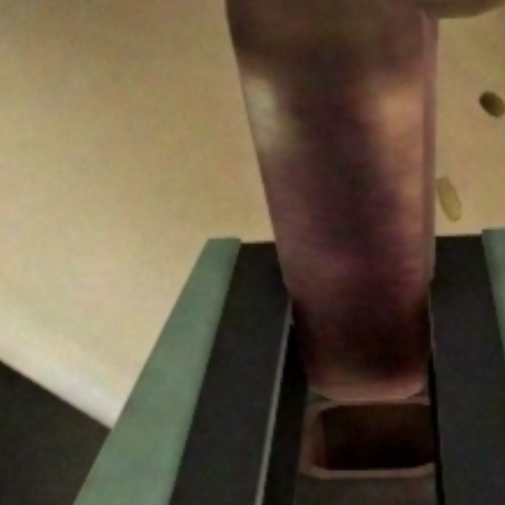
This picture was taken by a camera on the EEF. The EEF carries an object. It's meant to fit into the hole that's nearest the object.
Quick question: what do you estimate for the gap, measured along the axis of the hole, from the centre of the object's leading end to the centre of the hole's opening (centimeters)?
1.12
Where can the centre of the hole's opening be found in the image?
[376, 435]
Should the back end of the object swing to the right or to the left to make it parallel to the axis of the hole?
right
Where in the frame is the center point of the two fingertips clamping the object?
[365, 309]
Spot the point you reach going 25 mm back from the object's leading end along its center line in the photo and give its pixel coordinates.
[363, 281]
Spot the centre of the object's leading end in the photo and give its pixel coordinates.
[374, 380]
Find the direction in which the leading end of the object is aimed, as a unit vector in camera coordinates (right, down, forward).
[0.02, 0.69, 0.73]
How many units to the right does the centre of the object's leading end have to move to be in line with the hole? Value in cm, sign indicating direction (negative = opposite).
-0.01
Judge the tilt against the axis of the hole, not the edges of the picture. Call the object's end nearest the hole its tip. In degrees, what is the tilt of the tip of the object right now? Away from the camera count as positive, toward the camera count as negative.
+8°
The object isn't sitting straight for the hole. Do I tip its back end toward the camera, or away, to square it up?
Away
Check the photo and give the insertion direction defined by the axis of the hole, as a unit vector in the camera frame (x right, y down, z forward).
[0.00, 0.78, 0.62]
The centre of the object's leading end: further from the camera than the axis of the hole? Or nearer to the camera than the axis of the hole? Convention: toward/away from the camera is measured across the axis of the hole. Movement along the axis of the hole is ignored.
further
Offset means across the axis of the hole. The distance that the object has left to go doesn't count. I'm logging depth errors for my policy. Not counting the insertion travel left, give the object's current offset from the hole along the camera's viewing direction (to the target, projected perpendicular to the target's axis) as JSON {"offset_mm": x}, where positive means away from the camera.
{"offset_mm": 2.1}
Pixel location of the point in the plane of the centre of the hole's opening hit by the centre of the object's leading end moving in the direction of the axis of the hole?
[376, 424]
